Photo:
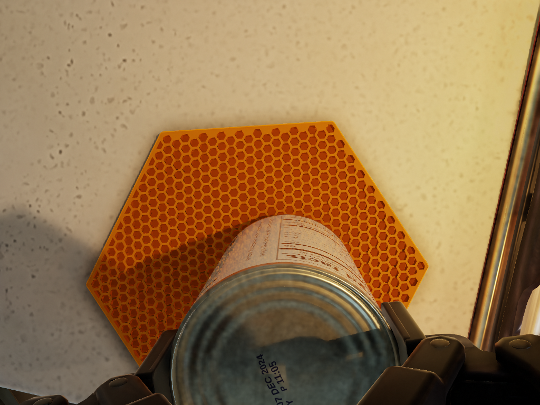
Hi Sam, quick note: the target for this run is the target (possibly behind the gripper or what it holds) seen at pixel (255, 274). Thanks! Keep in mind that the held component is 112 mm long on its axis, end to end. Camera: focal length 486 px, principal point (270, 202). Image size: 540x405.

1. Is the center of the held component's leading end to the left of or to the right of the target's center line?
right
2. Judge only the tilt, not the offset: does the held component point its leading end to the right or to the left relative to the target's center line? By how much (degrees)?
0.7° right
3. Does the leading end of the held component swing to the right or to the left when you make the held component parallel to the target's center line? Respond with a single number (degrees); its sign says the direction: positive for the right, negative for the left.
-0.7
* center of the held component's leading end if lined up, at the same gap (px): (254, 277)
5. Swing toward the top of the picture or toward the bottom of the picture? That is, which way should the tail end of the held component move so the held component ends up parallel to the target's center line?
up
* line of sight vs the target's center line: 9.8°
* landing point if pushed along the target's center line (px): (286, 278)
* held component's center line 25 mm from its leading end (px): (286, 295)
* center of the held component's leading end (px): (286, 281)
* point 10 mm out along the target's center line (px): (254, 277)
